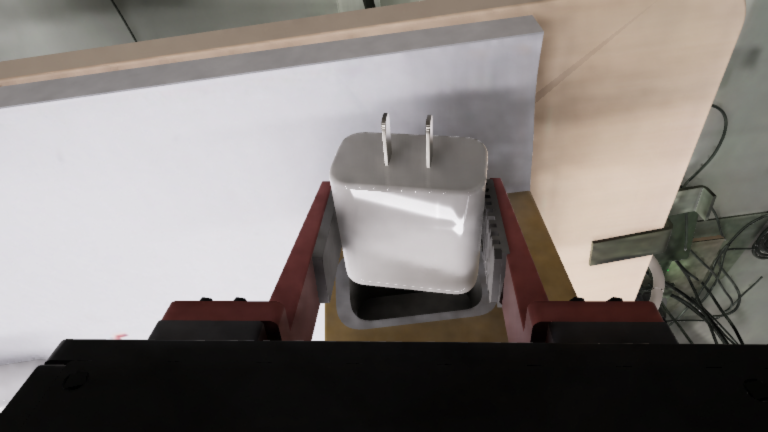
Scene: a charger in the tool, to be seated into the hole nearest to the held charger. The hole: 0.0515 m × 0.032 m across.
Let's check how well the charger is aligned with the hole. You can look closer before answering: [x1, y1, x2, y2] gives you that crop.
[280, 20, 670, 410]
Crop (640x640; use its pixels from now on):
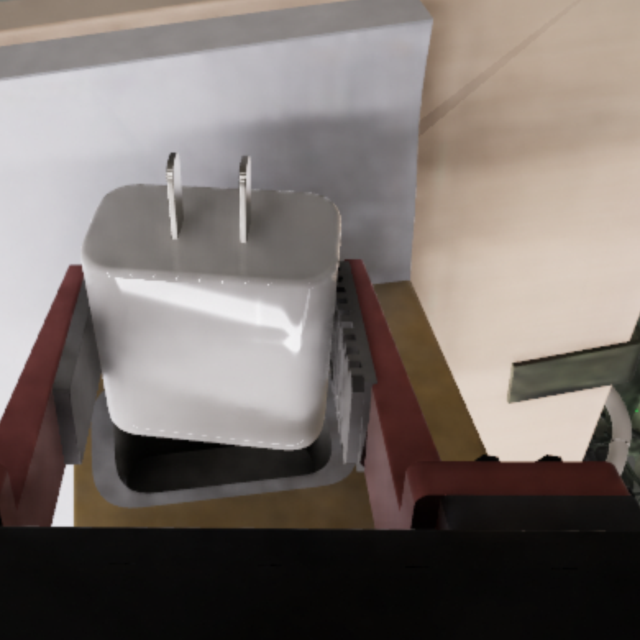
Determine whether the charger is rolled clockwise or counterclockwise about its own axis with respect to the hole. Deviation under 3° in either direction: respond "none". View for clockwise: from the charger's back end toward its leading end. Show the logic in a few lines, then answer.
Across its leading end, its midline runs from (119, 389) to (323, 408)
Matched to the hole, that would run from (116, 410) to (320, 387)
So it's rolled about 15° clockwise
Answer: clockwise
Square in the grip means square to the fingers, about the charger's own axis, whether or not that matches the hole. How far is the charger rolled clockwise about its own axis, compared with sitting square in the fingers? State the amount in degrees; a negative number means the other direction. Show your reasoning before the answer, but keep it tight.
Across its leading end, its midline runs from (119, 389) to (323, 408)
Square in the fingers, that would run from (116, 399) to (322, 398)
So it's rolled about 8° clockwise
Answer: 8
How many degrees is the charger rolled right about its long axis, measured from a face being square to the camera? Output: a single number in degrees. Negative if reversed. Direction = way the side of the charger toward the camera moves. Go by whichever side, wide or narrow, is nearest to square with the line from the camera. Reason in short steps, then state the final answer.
Across its leading end, its midline runs from (119, 389) to (323, 408)
Square to the camera, that would run from (116, 403) to (322, 394)
So it's rolled about 10° left
Answer: -10
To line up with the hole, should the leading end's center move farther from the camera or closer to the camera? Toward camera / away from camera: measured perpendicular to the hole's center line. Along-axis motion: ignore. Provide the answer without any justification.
farther
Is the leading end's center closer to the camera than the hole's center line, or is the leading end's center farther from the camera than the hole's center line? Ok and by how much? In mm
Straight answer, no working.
3.5 mm closer
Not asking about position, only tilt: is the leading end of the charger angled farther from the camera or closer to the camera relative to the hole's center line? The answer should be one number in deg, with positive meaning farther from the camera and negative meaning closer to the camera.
0
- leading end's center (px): (218, 398)
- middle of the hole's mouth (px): (219, 429)
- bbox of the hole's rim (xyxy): [113, 372, 331, 493]
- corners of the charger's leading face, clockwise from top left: (131, 347), (326, 364), (319, 458), (105, 435)
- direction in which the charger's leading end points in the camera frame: [0.07, 0.72, 0.69]
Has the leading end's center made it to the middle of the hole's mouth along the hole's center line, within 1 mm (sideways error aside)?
no
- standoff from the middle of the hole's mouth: 15.5 mm
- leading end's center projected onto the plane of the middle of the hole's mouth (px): (221, 441)
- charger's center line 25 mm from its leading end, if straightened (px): (214, 320)
